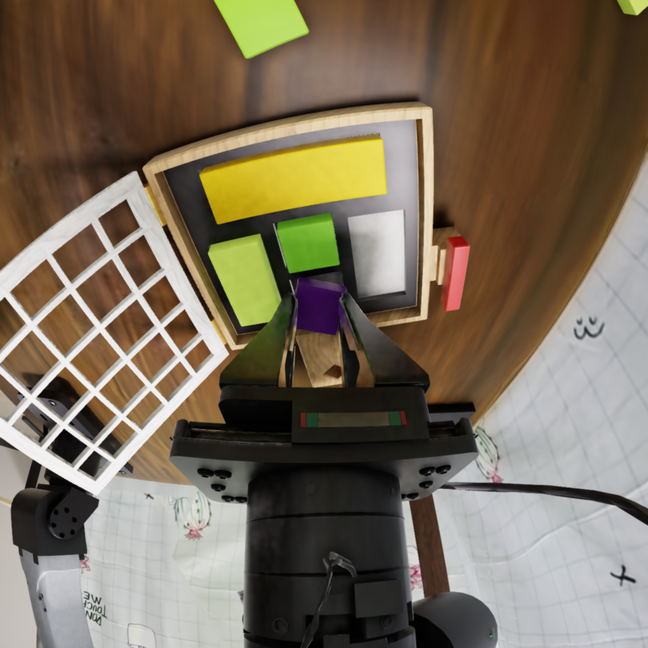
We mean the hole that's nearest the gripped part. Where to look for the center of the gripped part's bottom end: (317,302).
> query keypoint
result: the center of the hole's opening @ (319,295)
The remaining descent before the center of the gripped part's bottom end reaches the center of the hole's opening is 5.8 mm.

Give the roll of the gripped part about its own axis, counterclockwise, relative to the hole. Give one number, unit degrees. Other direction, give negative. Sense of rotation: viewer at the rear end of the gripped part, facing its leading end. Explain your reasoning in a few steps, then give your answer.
Across its leading end, its midline runs from (294,297) to (340,306)
Matched to the hole, that would run from (294,306) to (340,298)
So it's rolled about 23° clockwise
Answer: -23
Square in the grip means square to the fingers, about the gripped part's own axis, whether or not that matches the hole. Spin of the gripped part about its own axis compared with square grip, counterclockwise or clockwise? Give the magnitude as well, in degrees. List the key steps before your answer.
Across its leading end, its midline runs from (294,297) to (340,306)
Square in the fingers, that would run from (293,301) to (340,302)
So it's rolled about 10° clockwise
Answer: clockwise, 10°
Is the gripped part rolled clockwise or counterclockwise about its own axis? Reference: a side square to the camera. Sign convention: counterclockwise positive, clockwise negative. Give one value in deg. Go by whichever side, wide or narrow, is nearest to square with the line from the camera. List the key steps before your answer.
Across its leading end, its midline runs from (294,297) to (340,306)
Square to the camera, that would run from (293,303) to (340,300)
So it's rolled about 15° clockwise
Answer: -15
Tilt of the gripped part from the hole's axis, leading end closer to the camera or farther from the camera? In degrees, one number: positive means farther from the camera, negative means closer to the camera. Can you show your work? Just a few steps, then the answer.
Leading end at (317,302)
10 mm back along its center line: (317,310)
If it were straight, that would be at (318,314)
The difference has a component of 3.5 px closer to the camera
At about 1.31 px/mm, that's 3.5 / 1.31 = 2.7 mm
Its rear end leans asin(2.7 / 10) = 16° that way, so its leading end points farther from the camera
Answer: 16
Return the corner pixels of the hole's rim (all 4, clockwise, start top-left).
(288,279), (341,270), (347,308), (300,316)
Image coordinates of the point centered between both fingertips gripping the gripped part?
(318,304)
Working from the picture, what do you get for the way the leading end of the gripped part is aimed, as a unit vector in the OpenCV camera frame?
[-0.04, -0.51, 0.86]
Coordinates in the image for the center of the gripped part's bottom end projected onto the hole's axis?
(320,301)
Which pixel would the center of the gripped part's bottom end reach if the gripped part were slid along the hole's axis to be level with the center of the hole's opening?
(316,295)
